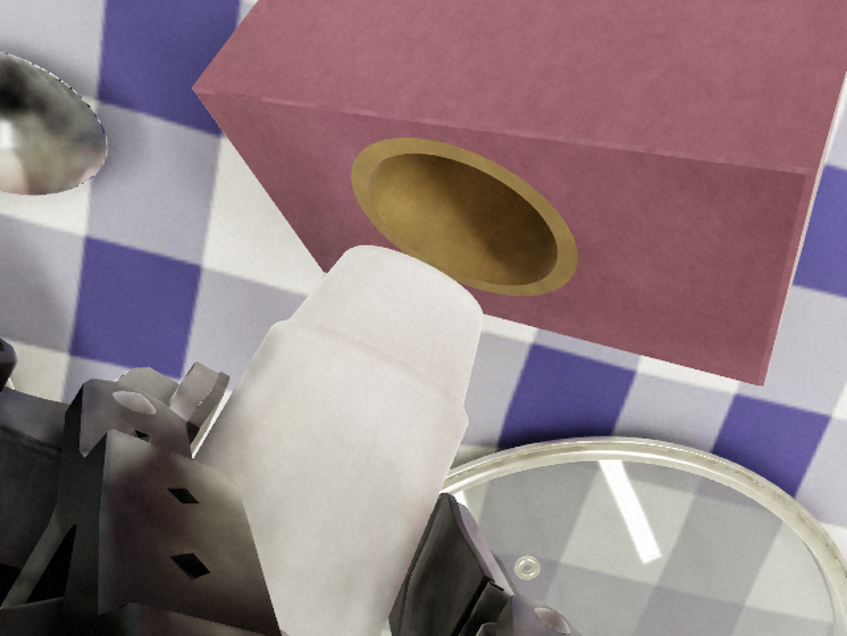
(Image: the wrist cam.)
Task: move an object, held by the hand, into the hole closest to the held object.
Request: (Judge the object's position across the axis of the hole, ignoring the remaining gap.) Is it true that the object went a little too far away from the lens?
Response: No
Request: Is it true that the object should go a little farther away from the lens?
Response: Yes
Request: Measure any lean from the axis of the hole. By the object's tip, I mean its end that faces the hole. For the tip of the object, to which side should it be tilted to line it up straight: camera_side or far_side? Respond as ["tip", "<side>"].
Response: ["tip", "far_side"]
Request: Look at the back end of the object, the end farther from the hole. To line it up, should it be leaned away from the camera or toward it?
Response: Toward it
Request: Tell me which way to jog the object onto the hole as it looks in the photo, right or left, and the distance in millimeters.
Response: Right, 2.4 millimeters
